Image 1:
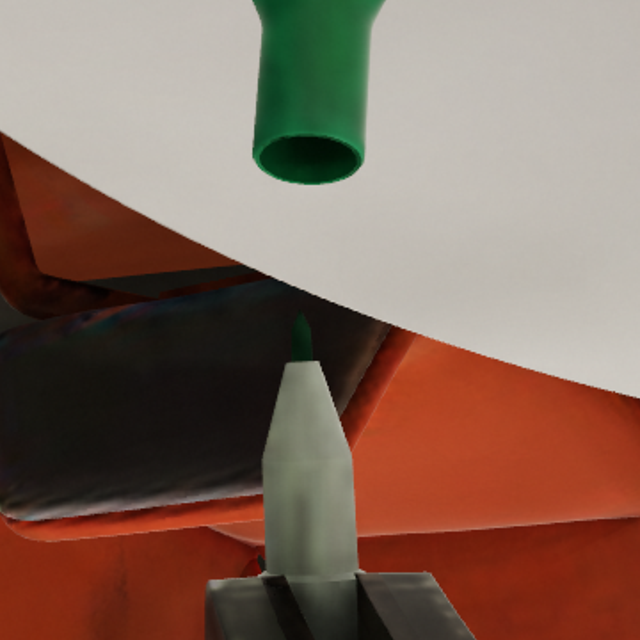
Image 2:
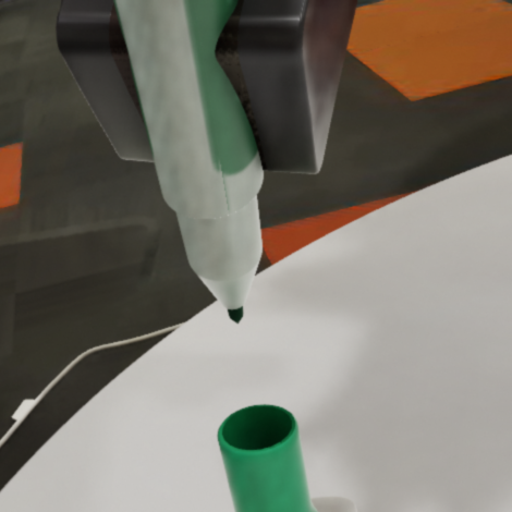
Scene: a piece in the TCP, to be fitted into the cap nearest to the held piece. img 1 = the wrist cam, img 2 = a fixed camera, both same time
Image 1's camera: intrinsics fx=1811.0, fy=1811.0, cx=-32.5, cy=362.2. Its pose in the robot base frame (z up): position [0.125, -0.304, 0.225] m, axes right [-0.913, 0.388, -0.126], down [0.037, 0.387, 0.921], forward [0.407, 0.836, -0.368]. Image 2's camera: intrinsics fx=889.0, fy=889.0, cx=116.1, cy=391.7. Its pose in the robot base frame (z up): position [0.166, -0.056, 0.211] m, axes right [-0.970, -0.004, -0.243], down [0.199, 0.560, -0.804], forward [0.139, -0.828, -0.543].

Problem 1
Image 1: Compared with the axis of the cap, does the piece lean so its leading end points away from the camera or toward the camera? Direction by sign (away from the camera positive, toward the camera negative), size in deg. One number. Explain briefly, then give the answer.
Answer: If it were straight, the piece would be seen about 66° from end-on
It's seen about 89° from end-on
Its tail end leans 89 - 66 = 23° away from the camera, so its leading end points toward the camera
Final answer: -23

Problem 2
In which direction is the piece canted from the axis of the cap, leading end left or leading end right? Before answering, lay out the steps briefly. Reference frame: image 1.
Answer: Leading end at (299, 308)
20 mm back along its center line: (309, 521)
If it were straight, that would be at (286, 511)
The difference has a component of 24.4 px right
At about 11.12 px/mm, that's 24.4 / 11.12 = 2.2 mm
Its tail end leans asin(2.2 / 20) = 6° that way, so its leading end points left
Final answer: Left
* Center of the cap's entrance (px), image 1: (308, 160)
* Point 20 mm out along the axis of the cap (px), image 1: (295, 349)
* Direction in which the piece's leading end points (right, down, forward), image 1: [-0.05, -1.00, 0.00]
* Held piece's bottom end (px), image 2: (237, 324)
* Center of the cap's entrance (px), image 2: (256, 427)
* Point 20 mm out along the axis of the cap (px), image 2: (230, 298)
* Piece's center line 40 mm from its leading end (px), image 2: (189, 57)
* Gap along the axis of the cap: 16.0 mm
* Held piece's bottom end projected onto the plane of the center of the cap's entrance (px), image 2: (258, 425)
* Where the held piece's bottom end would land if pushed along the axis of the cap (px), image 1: (309, 157)

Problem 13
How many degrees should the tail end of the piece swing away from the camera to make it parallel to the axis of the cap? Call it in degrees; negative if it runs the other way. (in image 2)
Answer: 24

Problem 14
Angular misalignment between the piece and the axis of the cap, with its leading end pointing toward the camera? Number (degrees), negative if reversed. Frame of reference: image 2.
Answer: -24
